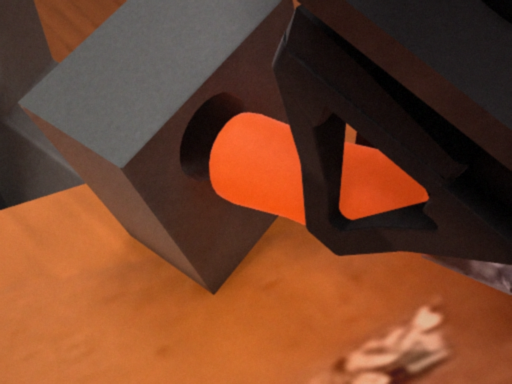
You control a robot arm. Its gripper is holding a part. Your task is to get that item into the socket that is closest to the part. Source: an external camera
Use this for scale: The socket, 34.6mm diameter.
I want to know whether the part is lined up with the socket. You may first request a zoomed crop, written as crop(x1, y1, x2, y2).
crop(110, 0, 420, 310)
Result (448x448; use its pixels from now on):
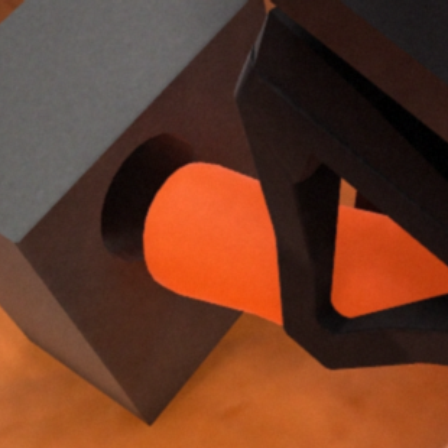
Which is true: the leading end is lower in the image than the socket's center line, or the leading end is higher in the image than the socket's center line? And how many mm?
Lower, 2.1 mm
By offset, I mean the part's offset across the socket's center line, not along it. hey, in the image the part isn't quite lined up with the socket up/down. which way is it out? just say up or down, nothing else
down
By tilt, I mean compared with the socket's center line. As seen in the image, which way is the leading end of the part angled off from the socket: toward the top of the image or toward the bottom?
bottom
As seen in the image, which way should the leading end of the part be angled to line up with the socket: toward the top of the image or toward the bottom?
top
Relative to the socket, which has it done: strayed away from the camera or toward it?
away
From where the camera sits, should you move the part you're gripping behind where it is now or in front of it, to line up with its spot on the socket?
In front
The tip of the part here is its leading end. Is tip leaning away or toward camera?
away
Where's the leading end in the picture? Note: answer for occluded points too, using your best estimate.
(179, 223)
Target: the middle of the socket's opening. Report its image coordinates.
(151, 199)
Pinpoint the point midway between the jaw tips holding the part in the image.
(343, 298)
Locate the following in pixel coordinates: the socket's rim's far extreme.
(185, 217)
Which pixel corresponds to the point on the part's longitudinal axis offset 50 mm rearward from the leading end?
(350, 278)
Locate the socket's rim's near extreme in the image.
(112, 178)
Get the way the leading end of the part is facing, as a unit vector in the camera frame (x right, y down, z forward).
[-0.79, -0.28, 0.55]
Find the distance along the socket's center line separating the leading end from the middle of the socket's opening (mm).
4.1 mm
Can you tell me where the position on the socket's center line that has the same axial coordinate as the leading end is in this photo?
(163, 205)
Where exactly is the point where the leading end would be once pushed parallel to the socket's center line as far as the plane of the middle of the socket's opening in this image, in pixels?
(168, 217)
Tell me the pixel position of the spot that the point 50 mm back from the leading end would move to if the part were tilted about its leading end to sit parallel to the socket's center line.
(341, 310)
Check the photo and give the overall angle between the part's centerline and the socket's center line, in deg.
9°
